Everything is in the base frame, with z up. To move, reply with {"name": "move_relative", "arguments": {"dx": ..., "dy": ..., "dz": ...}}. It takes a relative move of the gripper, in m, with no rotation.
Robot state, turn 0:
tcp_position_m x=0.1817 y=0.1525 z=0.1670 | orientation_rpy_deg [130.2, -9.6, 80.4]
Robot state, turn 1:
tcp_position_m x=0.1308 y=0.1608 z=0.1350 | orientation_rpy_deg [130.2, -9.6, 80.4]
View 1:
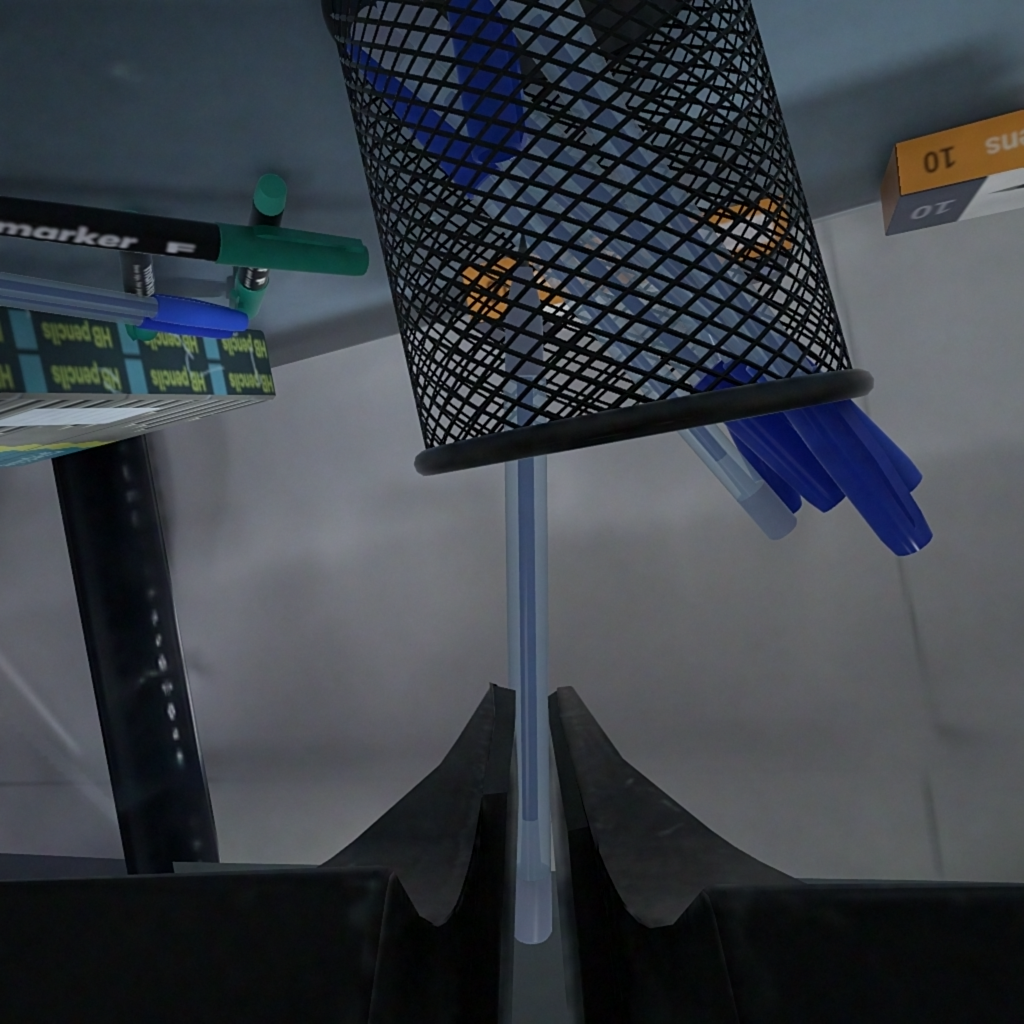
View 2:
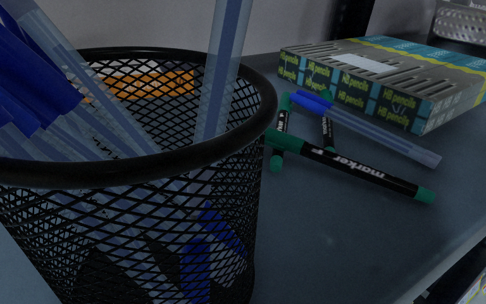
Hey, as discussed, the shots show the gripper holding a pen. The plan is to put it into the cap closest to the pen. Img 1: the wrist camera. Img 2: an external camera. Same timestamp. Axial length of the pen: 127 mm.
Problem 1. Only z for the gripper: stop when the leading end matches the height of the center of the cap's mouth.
{"name": "move_relative", "arguments": {"dx": 0.0000, "dy": 0.0000, "dz": -0.0159}}

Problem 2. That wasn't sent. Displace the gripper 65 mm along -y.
{"name": "move_relative", "arguments": {"dx": 0.0000, "dy": -0.0650, "dz": 0.0000}}
